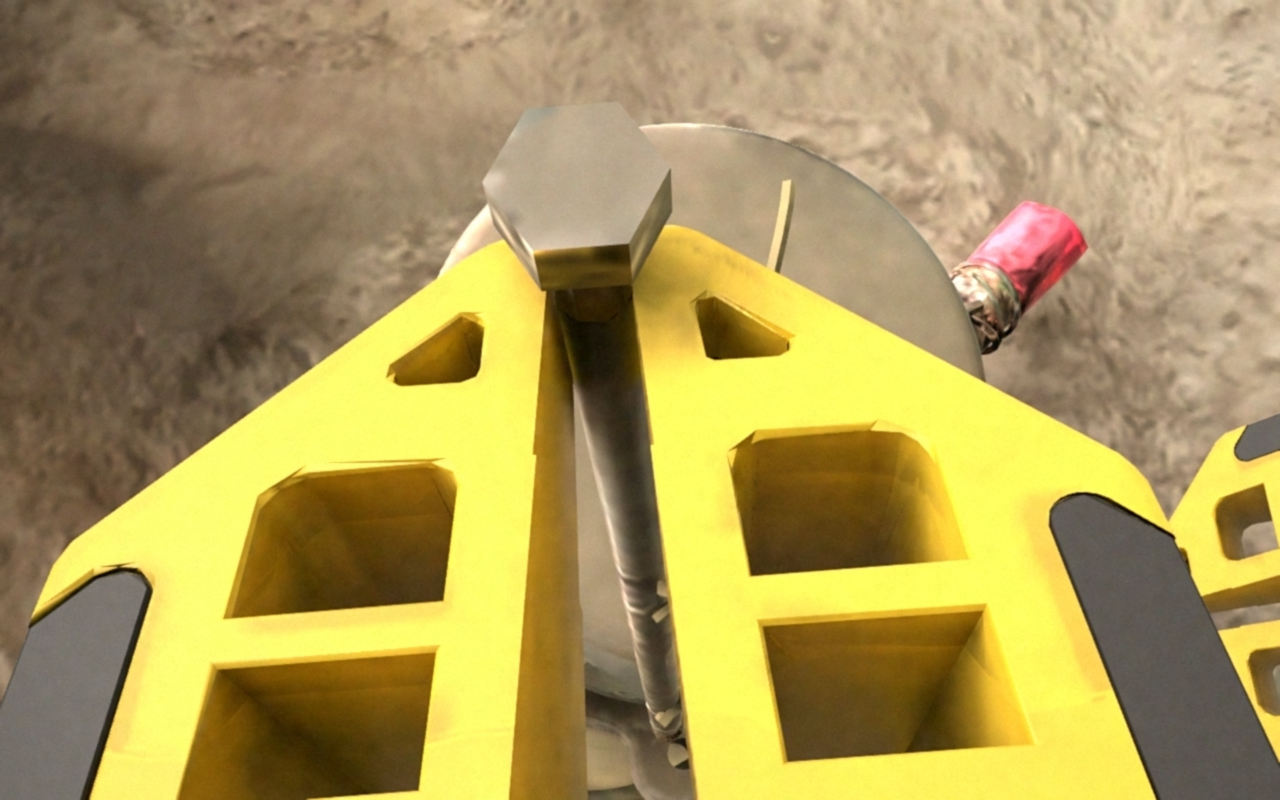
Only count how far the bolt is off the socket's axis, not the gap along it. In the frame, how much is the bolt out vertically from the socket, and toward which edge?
2 mm, toward the top edge
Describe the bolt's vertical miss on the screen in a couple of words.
Too far up
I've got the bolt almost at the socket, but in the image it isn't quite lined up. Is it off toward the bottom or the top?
top
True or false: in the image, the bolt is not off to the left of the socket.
False
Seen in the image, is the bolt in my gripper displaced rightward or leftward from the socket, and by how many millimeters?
Leftward, 7 mm
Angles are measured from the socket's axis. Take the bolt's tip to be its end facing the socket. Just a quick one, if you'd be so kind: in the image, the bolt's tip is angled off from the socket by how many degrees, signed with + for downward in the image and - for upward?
+3°
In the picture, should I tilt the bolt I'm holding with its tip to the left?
Yes
